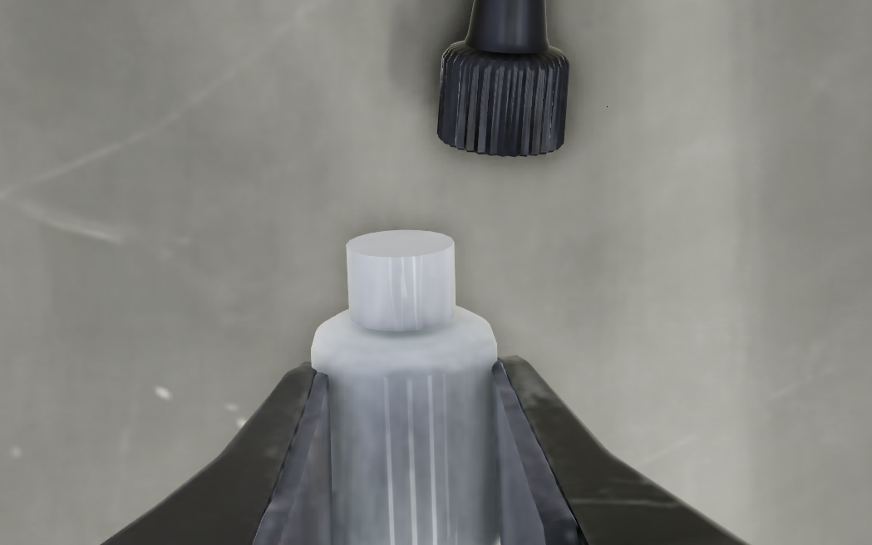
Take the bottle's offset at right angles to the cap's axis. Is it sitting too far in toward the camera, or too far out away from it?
Too far in toward the camera
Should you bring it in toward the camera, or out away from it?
Out away from it
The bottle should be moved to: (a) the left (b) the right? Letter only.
b
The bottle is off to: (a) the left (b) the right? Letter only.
a
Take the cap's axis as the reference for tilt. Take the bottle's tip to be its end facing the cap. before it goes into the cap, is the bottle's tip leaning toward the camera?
no
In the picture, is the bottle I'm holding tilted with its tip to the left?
Yes
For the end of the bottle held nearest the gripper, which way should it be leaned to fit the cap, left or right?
left
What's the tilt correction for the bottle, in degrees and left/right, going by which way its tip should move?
5° right
